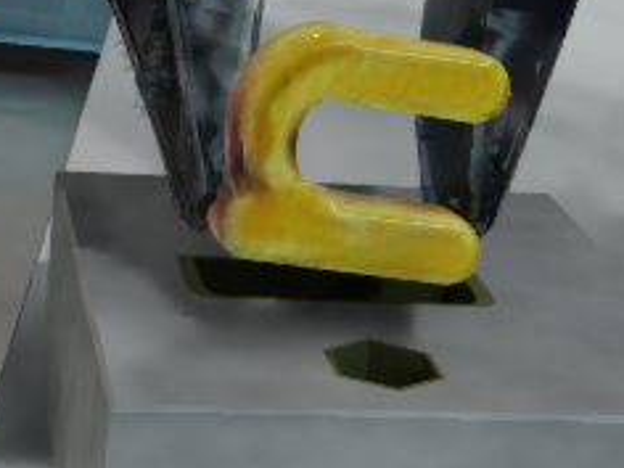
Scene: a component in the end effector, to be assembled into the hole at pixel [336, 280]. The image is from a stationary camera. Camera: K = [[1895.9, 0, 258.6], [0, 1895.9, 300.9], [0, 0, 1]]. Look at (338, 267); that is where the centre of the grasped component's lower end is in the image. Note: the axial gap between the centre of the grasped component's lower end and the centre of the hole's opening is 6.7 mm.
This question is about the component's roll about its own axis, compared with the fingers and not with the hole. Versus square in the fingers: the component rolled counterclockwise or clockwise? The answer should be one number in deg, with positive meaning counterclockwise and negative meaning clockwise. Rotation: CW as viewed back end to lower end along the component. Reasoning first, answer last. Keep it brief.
Across its lower end, its midline runs from (212, 250) to (460, 284)
Square in the fingers, that would run from (212, 250) to (460, 284)
So it's rolled about 0°
Answer: 0
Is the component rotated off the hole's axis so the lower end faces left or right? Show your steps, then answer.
Lower end at (338, 267)
20 mm back along its center line: (379, 47)
If it were straight, that would be at (366, 50)
The difference has a component of 12.7 px right
At about 11.52 px/mm, that's 12.7 / 11.52 = 1.1 mm
Its back end leans asin(1.1 / 20) = 3° that way, so its lower end points left
Answer: Left
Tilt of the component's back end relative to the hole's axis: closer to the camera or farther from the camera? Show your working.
If it were straight, the component would be seen about 70° from end-on
It's seen about 79° from end-on
Its back end leans 79 - 70 = 9° farther from the camera, so its lower end points closer to the camera
Answer: Farther
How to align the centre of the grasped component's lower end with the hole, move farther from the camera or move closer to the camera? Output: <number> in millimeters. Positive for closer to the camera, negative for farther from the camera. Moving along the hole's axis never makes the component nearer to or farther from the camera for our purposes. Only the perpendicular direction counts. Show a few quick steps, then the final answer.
Lower end at (338, 267), hole at (336, 280)
Gap along the axis ≈ 6.7 mm
Pushed straight in, it lands at (329, 335)
Its miss has a component of 55.6 px closer to the camera
Scale that way ≈ 3.78 px/mm
Offset = 55.6 / 3.78 = 14.7 mm
Answer: -14.7
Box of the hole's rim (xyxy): [192, 257, 482, 304]
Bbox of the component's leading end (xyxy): [206, 242, 471, 293]
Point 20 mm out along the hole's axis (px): (361, 83)
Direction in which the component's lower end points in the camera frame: [-0.17, 0.96, 0.22]
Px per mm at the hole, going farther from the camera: 3.5
